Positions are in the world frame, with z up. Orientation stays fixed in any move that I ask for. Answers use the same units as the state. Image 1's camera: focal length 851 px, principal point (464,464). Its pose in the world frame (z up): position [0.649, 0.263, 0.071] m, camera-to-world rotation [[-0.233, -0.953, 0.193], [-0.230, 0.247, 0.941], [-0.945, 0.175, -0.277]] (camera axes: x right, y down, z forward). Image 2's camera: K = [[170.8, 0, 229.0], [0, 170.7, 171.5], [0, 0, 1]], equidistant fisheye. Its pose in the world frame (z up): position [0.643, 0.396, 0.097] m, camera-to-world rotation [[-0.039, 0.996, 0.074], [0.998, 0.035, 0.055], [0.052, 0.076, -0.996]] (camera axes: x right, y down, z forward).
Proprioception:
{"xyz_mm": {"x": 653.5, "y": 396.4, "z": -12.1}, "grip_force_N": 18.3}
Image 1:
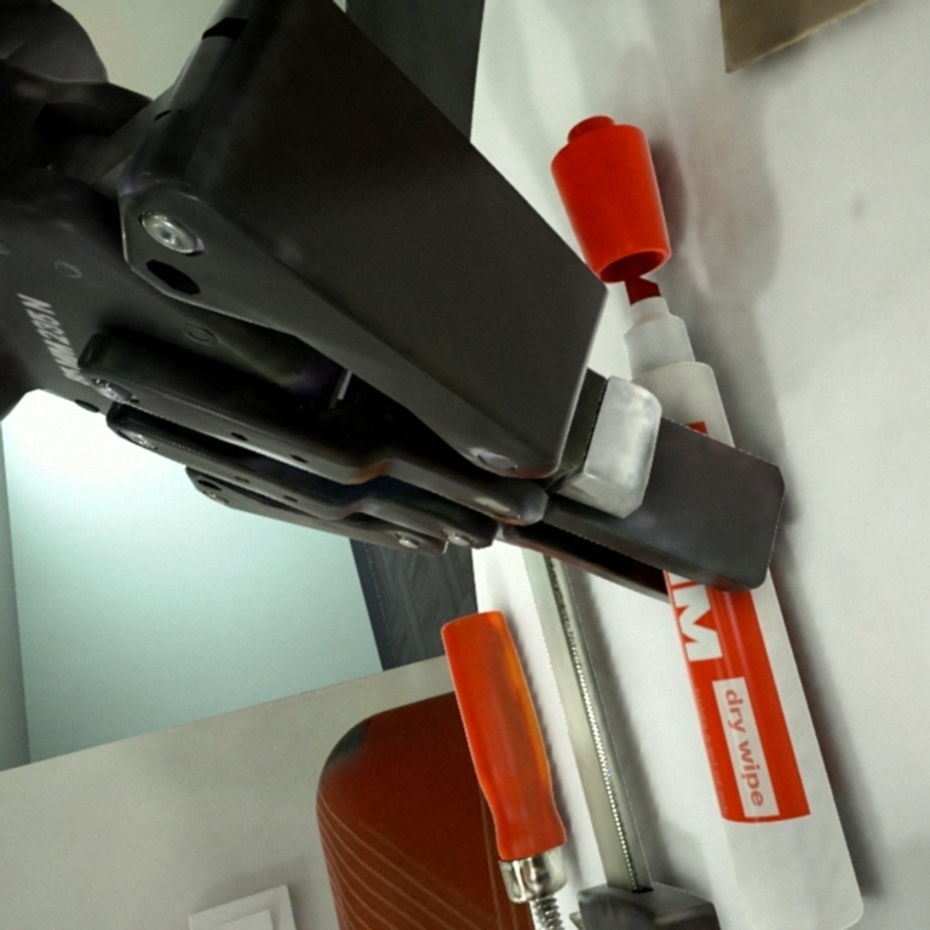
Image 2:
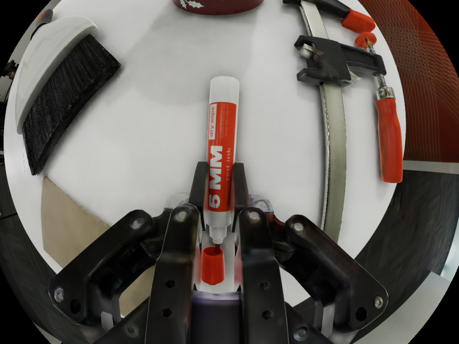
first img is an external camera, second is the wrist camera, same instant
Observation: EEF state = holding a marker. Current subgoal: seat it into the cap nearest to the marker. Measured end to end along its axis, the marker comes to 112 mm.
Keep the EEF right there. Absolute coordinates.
{"x": 653.5, "y": 396.4, "z": -12.1}

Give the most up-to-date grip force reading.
18.3 N
